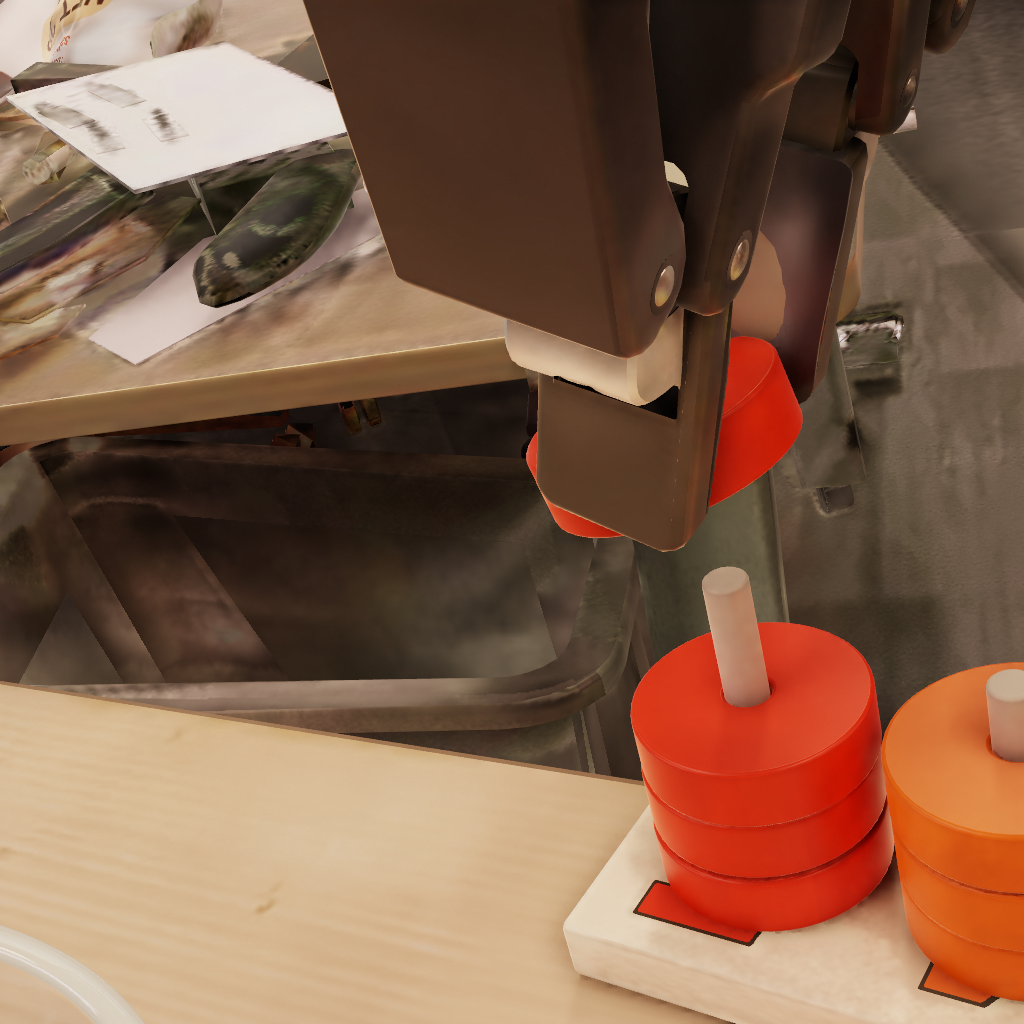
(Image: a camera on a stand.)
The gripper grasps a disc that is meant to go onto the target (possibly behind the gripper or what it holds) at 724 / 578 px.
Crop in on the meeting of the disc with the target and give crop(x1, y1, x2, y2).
crop(460, 310, 920, 770)
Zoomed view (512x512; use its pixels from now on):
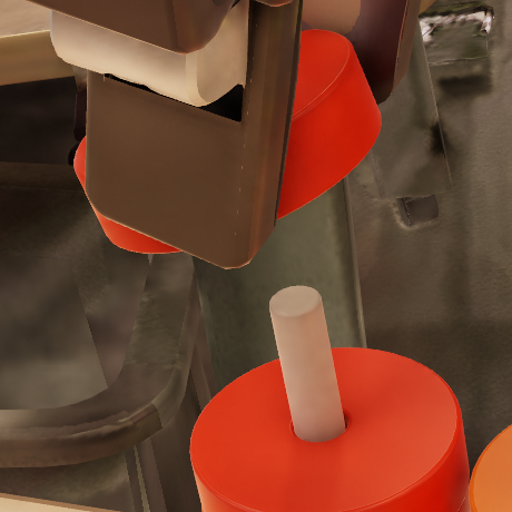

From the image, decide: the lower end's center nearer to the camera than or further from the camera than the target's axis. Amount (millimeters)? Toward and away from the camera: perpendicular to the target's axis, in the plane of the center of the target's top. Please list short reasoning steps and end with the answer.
Lower end at (241, 173), target at (294, 298)
Gap along the axis ≈ 20.6 mm
Pushed straight on, it lands at (269, 309)
Its miss has a component of 5.8 px nearer to the camera
Scale that way ≈ 4.28 px/mm
Offset = 5.8 / 4.28 = 1.4 mm
Answer: Nearer, 1.4 mm

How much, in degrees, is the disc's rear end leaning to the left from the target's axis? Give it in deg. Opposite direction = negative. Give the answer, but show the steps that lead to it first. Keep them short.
Lower end at (241, 173)
10 mm back along its center line: (210, 103)
If it were straight, that would be at (226, 102)
The difference has a component of 16.9 px to the left
At about 8.28 px/mm, that's 16.9 / 8.28 = 2.0 mm
Its rear end leans asin(2.0 / 10) = 12° that way, so its lower end points to the right
Answer: 12

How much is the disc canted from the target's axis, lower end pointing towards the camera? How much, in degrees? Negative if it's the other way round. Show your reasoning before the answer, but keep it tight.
If it were straight, the disc would be seen about 61° from end-on
It's seen about 68° from end-on
Its rear end leans 68 - 61 = 7° further from the camera, so its lower end points nearer to the camera
Answer: 7
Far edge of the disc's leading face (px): (235, 120)
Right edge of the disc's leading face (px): (381, 115)
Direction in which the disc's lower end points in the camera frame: [0.42, 0.84, 0.35]
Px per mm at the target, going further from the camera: 4.3
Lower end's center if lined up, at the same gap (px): (267, 162)
